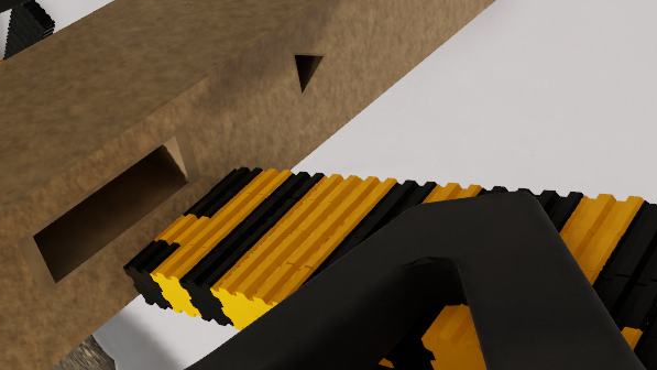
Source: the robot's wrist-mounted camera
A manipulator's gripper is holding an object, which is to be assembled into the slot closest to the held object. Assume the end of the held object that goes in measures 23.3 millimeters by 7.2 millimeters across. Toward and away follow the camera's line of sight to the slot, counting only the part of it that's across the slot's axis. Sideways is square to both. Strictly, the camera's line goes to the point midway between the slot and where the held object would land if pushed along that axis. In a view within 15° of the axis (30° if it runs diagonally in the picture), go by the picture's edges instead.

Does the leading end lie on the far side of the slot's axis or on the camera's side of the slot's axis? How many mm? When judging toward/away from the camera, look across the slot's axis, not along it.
9 mm to the far side
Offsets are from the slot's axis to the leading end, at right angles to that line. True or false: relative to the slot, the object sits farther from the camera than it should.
True
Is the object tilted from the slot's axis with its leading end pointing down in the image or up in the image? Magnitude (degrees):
11° down
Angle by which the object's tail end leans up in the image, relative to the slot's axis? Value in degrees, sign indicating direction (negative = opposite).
11
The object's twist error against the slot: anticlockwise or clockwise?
The twist error is anticlockwise.
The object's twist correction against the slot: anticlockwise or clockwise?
The twist correction is clockwise.
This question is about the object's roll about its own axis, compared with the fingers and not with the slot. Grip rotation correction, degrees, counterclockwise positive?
-2°
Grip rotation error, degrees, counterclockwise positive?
+2°
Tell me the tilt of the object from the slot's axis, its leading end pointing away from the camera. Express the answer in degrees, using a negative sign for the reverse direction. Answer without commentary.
12
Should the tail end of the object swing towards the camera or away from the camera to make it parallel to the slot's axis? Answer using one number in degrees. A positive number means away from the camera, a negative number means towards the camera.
12
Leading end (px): (190, 232)
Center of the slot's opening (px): (117, 207)
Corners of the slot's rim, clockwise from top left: (32, 236), (175, 135), (189, 182), (55, 284)
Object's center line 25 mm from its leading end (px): (312, 253)
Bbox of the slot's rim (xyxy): [32, 135, 189, 284]
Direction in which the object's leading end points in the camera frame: [-0.72, -0.02, 0.69]
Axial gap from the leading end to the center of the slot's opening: 7 mm
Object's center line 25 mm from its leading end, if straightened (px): (320, 301)
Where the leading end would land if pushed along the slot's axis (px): (161, 217)
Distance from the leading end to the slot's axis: 9 mm
